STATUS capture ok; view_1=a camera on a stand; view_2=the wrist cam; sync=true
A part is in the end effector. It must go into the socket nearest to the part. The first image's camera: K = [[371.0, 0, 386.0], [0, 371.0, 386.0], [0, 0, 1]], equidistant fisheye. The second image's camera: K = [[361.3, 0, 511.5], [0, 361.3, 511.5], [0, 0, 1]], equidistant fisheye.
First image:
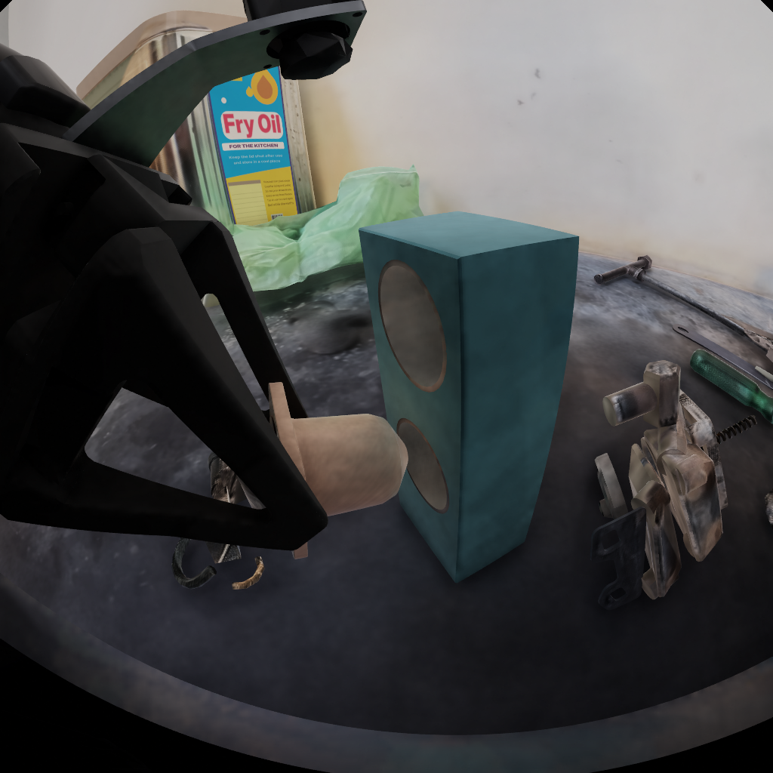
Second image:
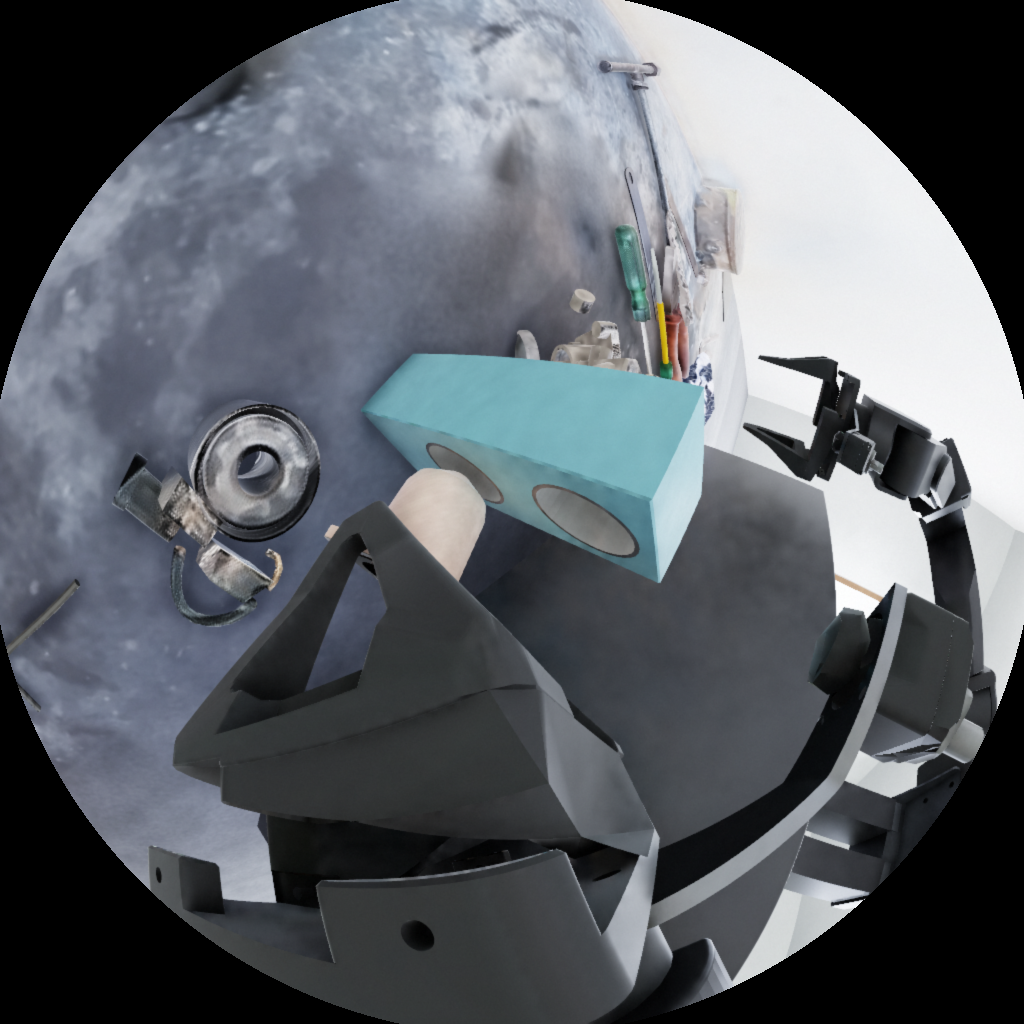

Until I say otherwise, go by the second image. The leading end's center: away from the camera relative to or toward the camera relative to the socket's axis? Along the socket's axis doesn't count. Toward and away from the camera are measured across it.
Toward

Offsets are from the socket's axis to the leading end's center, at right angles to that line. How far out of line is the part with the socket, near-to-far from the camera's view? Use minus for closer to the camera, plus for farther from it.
-6.6 mm

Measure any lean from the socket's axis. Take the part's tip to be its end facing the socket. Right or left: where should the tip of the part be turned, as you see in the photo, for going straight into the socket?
right

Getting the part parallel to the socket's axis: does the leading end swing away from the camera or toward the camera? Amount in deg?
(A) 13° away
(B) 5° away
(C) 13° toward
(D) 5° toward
C

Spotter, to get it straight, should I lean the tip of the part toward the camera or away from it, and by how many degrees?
Toward the camera, 13°
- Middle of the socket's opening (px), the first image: (420, 466)
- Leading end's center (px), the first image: (402, 454)
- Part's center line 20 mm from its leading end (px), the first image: (346, 463)
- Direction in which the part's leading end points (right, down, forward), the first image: [0.93, -0.09, 0.37]
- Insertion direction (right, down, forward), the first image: [0.89, -0.33, 0.30]
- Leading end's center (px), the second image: (458, 479)
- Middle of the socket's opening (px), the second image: (464, 474)
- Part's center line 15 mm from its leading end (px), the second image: (438, 513)
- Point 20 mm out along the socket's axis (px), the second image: (432, 517)
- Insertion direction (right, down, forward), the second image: [0.55, -0.80, 0.25]
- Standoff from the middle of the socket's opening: 4.2 mm
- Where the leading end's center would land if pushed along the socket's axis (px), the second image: (465, 469)
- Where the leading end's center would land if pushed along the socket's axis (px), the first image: (413, 449)

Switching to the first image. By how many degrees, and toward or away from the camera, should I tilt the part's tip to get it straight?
8 degrees, toward the camera.

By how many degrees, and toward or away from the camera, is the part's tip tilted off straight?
8 degrees, away from the camera.
